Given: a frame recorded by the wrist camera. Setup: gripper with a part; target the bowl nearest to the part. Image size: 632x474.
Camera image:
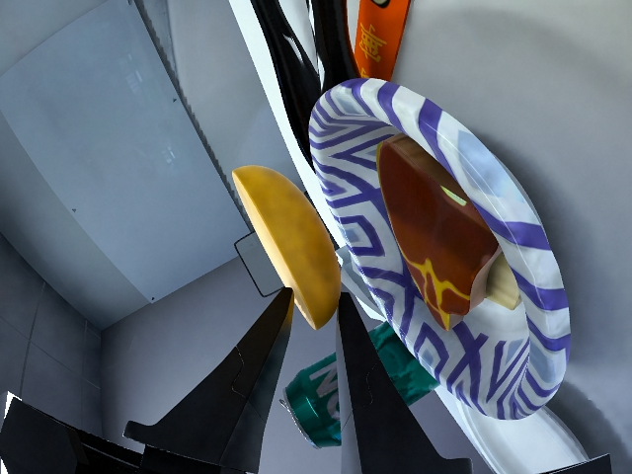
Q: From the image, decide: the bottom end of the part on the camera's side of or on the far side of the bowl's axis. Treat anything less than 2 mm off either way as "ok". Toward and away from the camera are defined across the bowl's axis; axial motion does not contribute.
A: Far side

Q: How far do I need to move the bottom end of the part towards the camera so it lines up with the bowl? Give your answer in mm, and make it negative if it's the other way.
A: 8

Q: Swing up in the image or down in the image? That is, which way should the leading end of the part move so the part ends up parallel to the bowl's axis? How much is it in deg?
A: 0°

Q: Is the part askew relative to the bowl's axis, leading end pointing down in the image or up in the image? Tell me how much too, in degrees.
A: 0°

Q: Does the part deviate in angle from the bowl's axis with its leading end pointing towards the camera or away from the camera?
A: Away
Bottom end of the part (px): (319, 228)
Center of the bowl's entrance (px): (403, 272)
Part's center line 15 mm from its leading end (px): (287, 244)
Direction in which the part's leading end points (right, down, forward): [0.86, -0.46, 0.21]
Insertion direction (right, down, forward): [0.87, -0.47, 0.14]
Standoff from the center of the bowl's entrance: 20 mm
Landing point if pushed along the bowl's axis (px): (359, 206)
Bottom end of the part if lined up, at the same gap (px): (362, 297)
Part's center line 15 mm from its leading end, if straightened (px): (287, 245)
